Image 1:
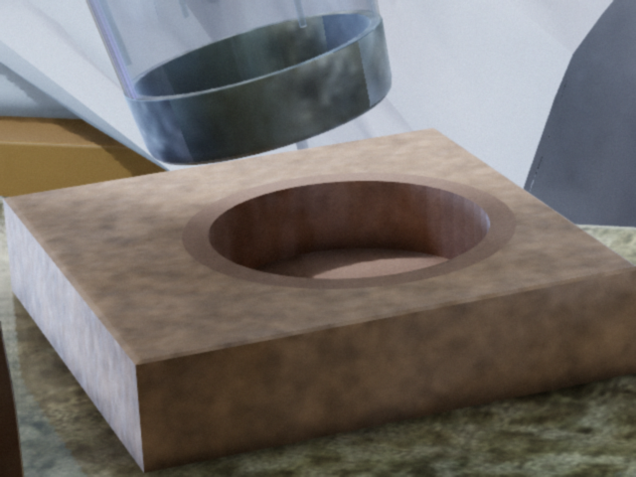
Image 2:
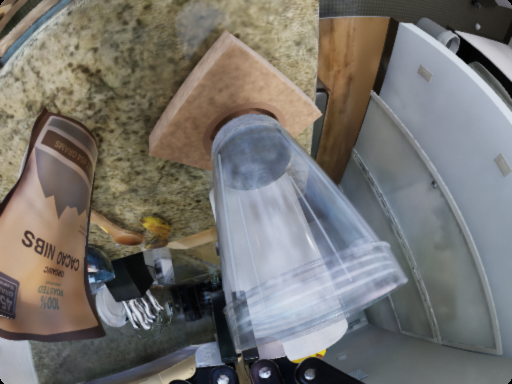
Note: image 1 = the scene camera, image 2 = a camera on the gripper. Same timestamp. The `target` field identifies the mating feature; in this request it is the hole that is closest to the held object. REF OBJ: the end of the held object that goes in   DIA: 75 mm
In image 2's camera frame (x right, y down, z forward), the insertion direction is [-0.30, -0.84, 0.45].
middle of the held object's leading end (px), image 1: (272, 123)
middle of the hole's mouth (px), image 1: (348, 227)
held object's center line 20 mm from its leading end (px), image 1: (252, 56)
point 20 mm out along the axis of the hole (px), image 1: (345, 160)
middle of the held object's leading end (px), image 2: (249, 146)
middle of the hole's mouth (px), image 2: (245, 136)
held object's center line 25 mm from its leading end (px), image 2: (256, 162)
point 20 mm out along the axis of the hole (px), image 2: (251, 150)
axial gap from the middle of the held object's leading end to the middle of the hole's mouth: 31 mm
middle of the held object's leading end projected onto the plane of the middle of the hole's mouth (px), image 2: (240, 124)
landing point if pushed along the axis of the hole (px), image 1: (278, 225)

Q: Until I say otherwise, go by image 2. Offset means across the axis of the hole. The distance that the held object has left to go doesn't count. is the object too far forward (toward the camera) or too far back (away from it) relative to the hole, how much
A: too far forward, 20 mm

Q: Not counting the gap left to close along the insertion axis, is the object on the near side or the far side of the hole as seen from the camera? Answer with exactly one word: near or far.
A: near

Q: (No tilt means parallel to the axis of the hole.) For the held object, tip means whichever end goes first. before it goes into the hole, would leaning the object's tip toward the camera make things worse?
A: no
